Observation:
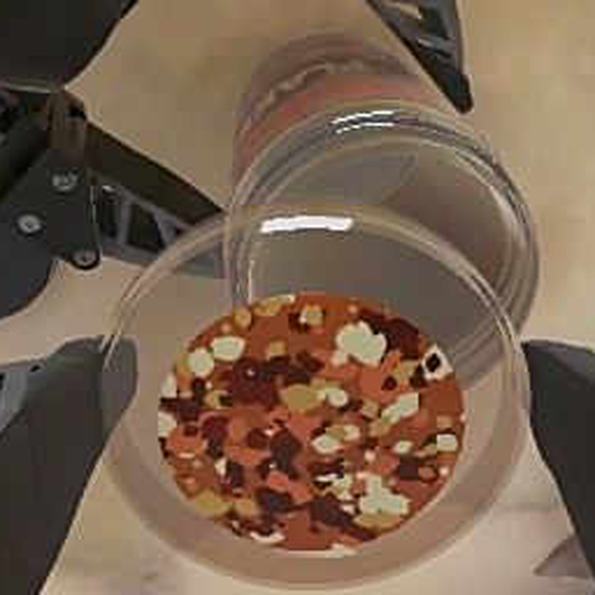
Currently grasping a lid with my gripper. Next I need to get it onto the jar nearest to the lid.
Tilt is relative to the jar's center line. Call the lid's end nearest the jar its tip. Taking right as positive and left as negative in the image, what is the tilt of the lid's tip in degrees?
2°

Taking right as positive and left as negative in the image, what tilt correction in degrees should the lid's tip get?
-2°

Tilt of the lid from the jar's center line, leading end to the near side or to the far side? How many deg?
7° to the far side

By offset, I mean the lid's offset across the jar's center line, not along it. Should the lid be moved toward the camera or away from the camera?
toward the camera

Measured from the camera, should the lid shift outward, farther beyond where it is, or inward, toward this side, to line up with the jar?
Inward

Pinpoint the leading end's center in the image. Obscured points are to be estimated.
(310, 396)

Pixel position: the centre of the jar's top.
(393, 293)

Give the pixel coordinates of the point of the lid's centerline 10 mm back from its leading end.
(311, 427)

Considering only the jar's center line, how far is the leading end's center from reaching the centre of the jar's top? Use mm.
25 mm

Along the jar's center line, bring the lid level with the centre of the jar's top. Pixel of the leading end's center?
(301, 320)

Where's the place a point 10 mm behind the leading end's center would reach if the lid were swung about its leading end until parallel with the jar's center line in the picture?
(315, 434)

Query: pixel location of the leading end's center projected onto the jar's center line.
(419, 365)
